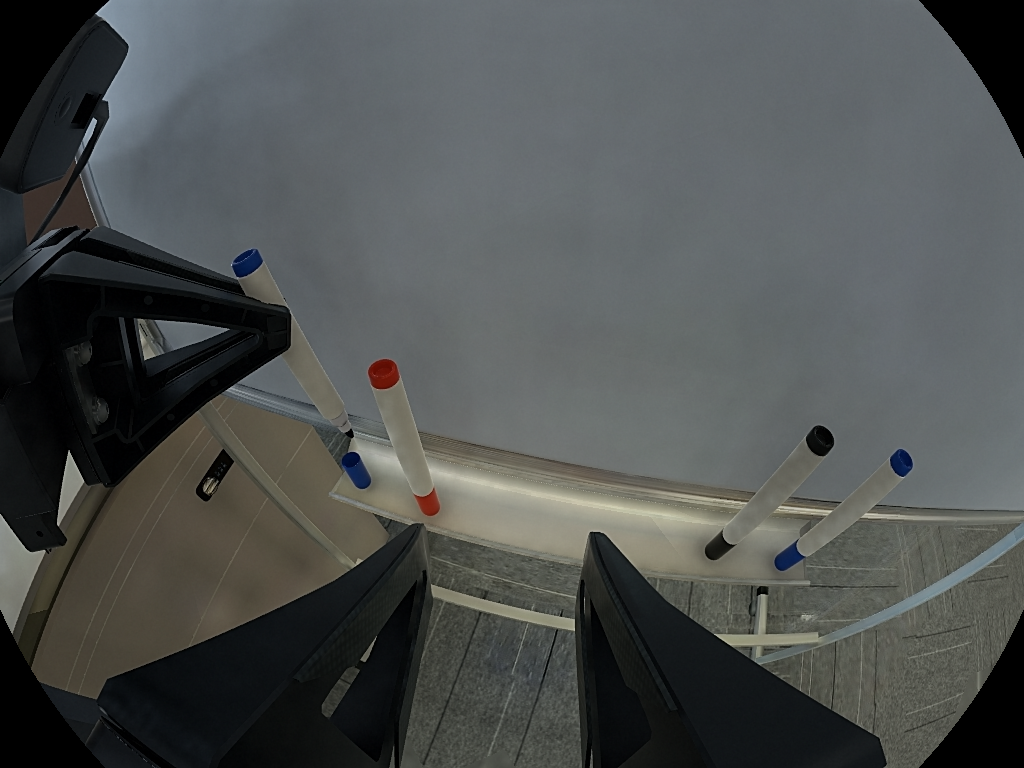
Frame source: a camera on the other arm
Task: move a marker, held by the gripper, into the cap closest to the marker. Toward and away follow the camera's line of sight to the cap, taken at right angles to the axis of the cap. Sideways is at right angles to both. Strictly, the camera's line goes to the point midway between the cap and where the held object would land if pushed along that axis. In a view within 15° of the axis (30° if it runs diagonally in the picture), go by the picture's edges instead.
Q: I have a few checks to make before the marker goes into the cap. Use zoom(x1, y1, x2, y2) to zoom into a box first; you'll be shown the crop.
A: zoom(290, 370, 410, 490)
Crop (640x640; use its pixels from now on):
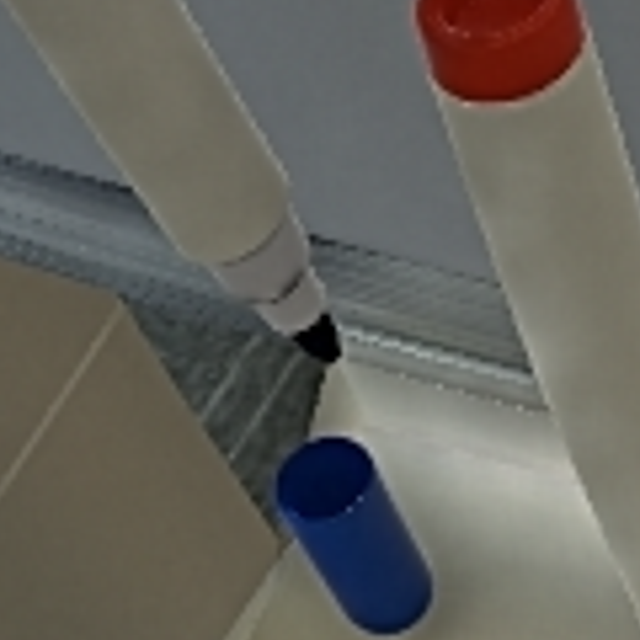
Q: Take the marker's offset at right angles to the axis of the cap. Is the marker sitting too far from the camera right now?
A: No
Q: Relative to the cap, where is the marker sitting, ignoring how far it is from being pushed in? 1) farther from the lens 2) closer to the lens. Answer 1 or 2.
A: 2
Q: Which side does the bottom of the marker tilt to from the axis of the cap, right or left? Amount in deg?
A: Right, 5°
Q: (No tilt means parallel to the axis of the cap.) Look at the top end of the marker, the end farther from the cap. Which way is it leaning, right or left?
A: Left
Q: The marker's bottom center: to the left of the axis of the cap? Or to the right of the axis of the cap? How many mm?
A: Right, 6.5 mm
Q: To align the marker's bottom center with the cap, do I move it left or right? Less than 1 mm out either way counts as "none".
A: Left
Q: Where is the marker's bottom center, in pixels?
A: (333, 358)
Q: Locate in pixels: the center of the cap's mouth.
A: (323, 479)
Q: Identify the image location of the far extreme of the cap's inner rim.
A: (305, 448)
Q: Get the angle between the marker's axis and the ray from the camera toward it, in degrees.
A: 44°
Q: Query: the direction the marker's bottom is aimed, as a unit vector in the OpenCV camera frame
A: [0.11, 0.67, 0.74]
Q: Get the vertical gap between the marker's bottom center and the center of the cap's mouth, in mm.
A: 22.7 mm
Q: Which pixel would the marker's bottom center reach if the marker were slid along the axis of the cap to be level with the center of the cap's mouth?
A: (410, 499)
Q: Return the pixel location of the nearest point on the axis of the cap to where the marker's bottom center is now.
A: (240, 339)
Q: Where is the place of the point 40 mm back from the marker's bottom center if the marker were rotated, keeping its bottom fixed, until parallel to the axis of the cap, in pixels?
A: (168, 32)
